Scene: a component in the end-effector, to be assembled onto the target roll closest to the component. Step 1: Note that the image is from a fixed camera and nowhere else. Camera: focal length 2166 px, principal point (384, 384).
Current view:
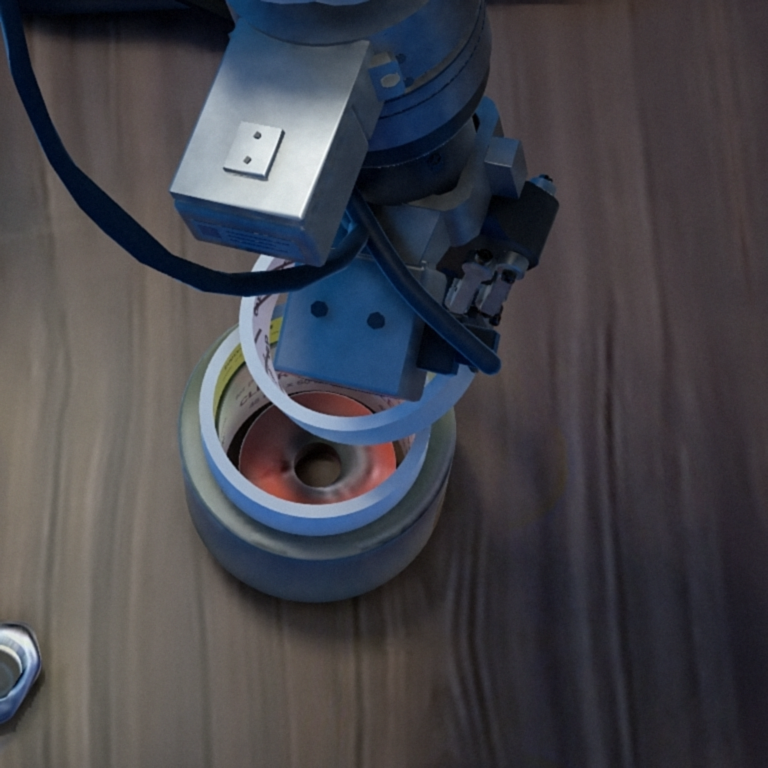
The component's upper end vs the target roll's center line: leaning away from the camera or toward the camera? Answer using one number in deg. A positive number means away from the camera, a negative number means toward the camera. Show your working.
Lower end at (370, 329)
10 mm back along its center line: (364, 321)
If it were straight, that would be at (371, 319)
The difference has a component of 2.1 px toward the camera
At about 2.33 px/mm, that's 2.1 / 2.33 = 0.9 mm
Its upper end leans asin(0.9 / 10) = 5° that way, so its lower end points away from the camera
So: -5

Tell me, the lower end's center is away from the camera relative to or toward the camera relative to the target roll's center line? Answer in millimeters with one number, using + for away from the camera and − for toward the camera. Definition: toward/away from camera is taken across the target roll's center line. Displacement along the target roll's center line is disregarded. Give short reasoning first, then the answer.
Lower end at (370, 329), target roll at (316, 406)
Gap along the axis ≈ 22.2 mm
Pushed straight on, it lands at (368, 349)
Its miss has a component of 60.2 px away from the camera
Scale that way ≈ 2.29 px/mm
Offset = 60.2 / 2.29 = 26.3 mm
So: 26.3

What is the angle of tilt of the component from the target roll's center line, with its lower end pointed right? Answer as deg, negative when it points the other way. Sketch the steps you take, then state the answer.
Lower end at (370, 329)
10 mm back along its center line: (364, 321)
If it were straight, that would be at (371, 319)
The difference has a component of 7.4 px left
At about 2.53 px/mm, that's 7.4 / 2.53 = 2.9 mm
Its upper end leans asin(2.9 / 10) = 17° that way, so its lower end points right
So: 17
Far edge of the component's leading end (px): (375, 216)
